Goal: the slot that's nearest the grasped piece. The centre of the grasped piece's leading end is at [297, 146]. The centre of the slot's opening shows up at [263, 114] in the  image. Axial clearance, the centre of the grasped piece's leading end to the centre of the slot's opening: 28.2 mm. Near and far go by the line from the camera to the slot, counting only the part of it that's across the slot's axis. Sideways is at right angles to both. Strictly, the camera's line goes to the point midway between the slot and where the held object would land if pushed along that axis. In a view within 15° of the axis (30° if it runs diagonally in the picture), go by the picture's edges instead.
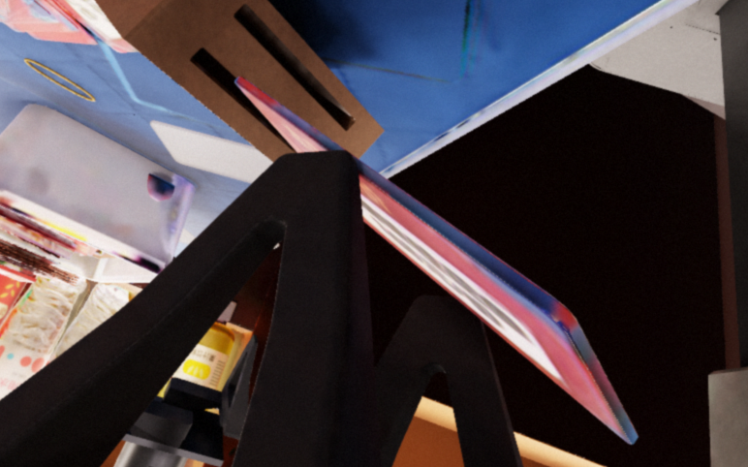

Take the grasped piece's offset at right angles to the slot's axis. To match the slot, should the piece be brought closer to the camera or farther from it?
Farther
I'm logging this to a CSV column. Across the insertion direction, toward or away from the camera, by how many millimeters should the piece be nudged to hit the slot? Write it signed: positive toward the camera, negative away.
-4
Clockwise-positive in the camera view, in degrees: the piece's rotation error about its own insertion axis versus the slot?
5°
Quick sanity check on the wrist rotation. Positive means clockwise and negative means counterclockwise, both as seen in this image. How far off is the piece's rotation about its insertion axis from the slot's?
5°
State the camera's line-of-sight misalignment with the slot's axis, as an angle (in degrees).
34
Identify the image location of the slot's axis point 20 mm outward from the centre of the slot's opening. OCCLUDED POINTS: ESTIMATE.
[292, 142]
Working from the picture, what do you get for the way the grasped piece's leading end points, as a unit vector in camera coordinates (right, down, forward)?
[-0.58, -0.32, 0.75]
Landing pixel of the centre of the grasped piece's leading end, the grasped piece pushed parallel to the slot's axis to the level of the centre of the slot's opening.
[254, 105]
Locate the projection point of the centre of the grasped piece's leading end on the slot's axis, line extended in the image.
[306, 155]
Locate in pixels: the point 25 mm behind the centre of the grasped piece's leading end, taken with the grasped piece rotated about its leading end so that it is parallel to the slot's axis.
[347, 195]
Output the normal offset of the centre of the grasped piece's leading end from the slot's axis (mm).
4
